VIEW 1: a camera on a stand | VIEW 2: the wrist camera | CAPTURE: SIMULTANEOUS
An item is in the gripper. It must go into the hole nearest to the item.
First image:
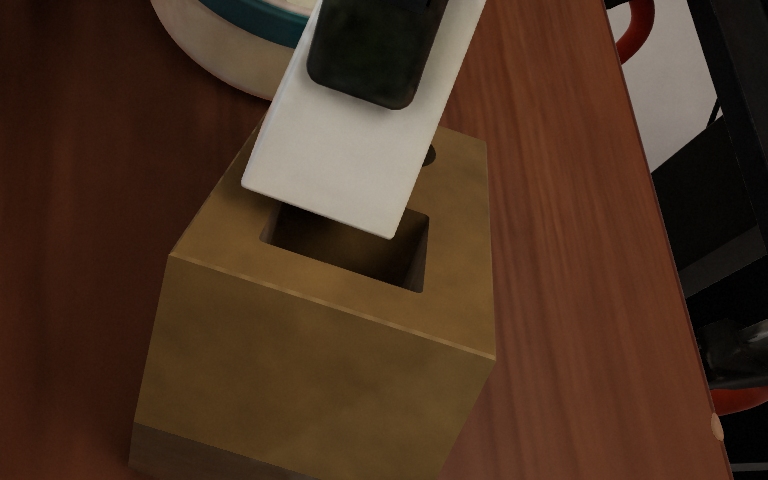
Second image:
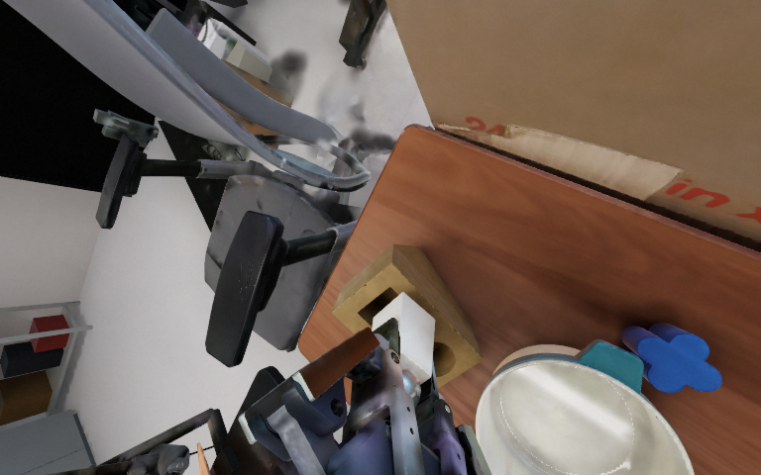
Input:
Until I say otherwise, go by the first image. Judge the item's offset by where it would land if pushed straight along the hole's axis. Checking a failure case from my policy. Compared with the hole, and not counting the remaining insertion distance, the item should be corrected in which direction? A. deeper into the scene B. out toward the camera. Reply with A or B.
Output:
B

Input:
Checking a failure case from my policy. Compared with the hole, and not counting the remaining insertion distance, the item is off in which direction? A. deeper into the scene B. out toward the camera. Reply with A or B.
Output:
A

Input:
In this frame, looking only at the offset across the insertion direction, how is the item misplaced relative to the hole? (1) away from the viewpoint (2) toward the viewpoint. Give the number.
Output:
1

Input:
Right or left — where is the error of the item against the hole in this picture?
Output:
Left

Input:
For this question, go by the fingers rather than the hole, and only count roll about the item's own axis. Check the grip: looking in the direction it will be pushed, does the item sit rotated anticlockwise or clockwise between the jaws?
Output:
It sits rotated anticlockwise between the jaws.

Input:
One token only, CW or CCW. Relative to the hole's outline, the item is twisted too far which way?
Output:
CCW

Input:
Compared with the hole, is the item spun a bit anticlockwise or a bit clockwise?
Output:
anticlockwise

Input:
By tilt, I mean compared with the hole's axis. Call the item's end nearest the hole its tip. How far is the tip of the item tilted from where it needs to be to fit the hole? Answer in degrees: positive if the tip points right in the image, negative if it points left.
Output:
-4°
